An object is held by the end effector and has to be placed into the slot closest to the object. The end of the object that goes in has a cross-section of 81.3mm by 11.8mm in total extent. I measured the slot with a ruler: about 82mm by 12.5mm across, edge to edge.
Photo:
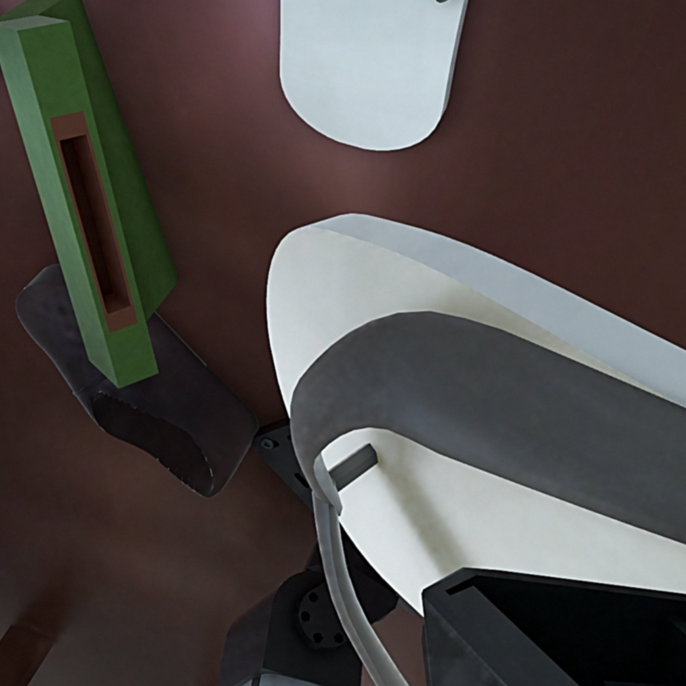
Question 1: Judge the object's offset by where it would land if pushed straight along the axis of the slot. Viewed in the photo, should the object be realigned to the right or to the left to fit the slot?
Right
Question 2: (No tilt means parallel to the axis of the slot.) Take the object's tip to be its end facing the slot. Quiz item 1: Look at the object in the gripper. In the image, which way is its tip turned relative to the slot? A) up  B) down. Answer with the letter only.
B
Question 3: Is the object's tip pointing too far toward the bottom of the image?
Yes
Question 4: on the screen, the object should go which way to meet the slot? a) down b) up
a
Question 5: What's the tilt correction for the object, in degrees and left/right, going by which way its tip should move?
5° left
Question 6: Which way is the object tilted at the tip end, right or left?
Right
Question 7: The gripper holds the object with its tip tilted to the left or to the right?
The tip is tilted to the right.
